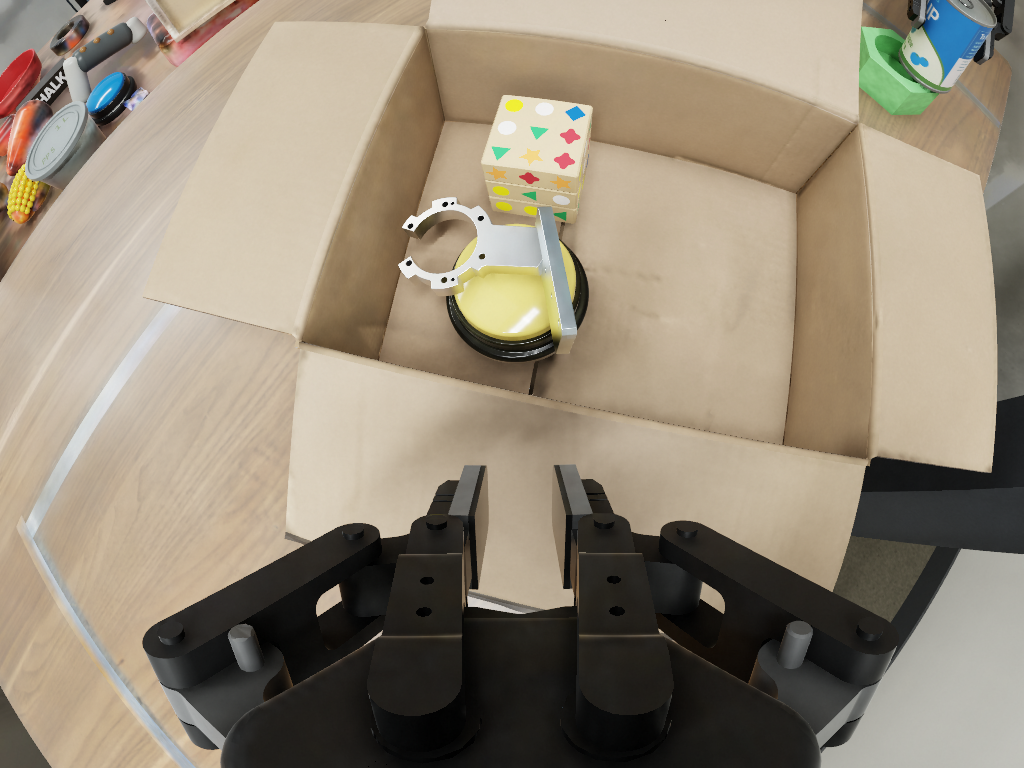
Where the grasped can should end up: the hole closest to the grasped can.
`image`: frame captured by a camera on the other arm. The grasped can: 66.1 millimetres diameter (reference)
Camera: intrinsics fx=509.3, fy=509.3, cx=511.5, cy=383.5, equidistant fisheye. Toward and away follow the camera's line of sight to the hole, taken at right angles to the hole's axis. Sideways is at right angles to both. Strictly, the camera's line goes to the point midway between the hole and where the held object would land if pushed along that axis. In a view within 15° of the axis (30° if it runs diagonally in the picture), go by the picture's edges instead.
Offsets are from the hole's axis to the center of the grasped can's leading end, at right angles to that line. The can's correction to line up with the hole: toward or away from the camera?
Toward
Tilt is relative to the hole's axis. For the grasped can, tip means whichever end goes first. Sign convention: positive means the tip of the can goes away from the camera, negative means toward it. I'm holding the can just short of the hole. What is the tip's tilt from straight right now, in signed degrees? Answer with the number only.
4
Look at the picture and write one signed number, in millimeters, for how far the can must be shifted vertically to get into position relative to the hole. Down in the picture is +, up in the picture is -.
-25.3 mm
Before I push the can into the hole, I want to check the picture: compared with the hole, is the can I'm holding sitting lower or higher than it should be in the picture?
lower
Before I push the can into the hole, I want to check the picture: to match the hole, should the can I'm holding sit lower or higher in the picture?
higher
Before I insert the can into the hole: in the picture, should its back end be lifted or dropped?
Dropped
